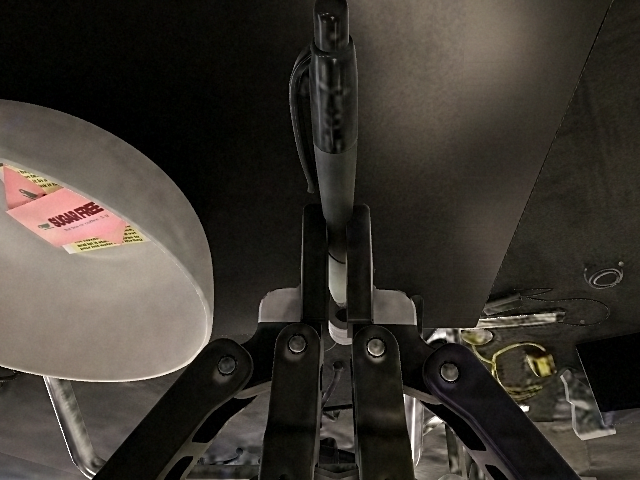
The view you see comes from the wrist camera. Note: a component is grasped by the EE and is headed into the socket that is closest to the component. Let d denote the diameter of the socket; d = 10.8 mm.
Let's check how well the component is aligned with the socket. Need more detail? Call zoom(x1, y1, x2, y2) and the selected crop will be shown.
zoom(300, 260, 400, 360)
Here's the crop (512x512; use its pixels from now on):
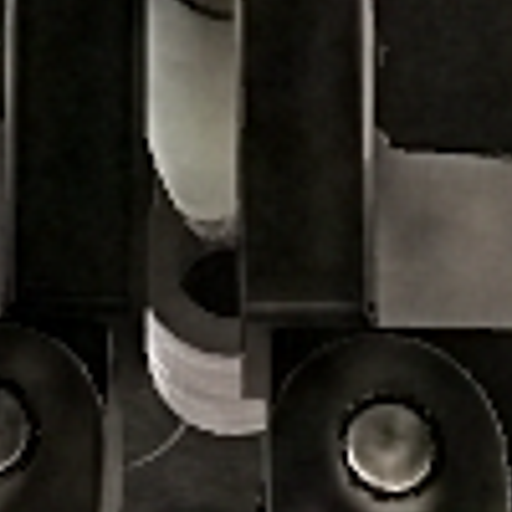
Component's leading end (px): (209, 217)
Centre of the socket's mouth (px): (233, 260)
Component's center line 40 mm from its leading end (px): (203, 32)
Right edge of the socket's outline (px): (291, 259)
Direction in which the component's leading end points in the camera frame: [0.05, 0.47, 0.88]
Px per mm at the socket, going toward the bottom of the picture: 10.6
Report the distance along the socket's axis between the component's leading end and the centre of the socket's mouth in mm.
Unclear from nearly end-on: about 1 to 23 mm. A side view would settle it.
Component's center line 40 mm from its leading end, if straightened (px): (204, 69)
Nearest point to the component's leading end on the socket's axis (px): (233, 241)
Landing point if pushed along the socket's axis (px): (210, 236)
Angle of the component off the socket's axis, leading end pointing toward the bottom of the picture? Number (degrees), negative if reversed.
4
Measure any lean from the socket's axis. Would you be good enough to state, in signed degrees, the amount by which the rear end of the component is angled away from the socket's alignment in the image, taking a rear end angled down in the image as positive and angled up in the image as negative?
-4°
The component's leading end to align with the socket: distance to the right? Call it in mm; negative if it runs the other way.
2
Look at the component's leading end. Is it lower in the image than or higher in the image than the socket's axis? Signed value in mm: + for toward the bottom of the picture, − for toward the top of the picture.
-2
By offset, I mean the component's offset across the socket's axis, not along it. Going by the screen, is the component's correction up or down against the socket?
The correction is down on the screen.
